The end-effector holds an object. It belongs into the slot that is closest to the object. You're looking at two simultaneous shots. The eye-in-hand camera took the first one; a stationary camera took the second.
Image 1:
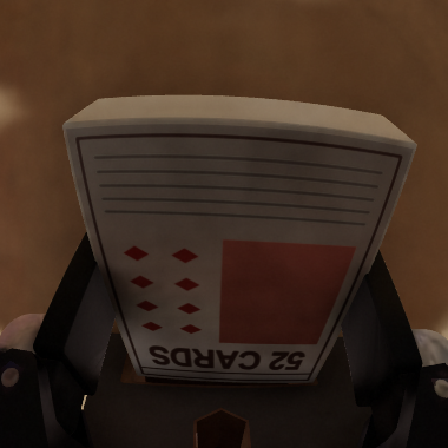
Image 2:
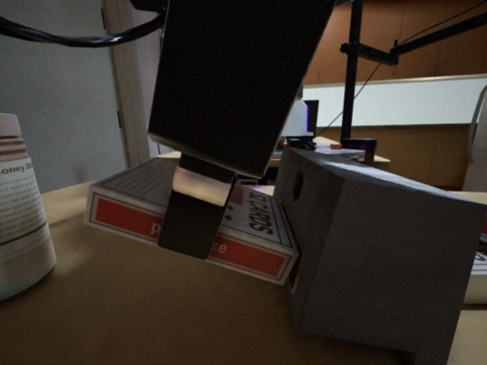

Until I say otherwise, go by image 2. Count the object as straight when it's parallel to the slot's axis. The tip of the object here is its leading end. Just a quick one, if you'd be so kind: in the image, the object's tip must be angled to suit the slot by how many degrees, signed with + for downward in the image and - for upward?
-8°
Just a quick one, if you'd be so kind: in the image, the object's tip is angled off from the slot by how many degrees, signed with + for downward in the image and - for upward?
+8°
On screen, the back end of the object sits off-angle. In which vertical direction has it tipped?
Up
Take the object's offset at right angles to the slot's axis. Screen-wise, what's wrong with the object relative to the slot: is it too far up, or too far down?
It's too far up on the screen.
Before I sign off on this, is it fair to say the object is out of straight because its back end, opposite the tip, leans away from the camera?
No
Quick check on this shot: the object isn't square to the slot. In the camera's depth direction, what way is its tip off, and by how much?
Away from the camera, 5°
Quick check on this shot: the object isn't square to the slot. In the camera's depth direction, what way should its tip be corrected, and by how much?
Toward the camera, 5°
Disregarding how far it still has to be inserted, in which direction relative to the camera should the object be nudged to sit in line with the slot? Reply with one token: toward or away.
toward
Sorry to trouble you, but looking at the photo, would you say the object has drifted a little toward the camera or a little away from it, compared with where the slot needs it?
away
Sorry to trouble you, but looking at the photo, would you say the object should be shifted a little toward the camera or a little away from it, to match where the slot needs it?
toward
